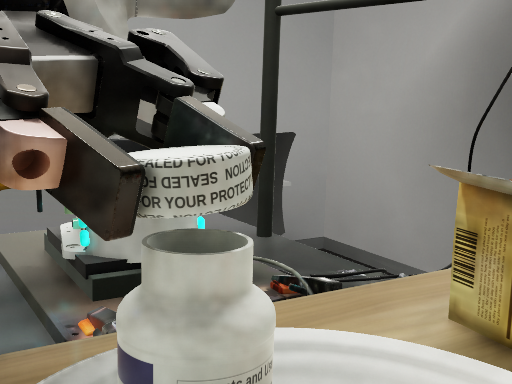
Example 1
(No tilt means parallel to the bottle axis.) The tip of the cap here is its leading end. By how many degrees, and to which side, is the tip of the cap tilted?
5.3° to the right
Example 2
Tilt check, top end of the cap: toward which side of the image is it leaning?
Left
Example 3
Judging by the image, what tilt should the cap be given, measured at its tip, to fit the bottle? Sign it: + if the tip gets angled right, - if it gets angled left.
-5.3°
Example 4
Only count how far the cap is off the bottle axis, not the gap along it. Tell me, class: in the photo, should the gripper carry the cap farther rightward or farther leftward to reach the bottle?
It should carry it farther rightward.
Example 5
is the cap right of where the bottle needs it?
no
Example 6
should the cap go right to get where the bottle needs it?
yes
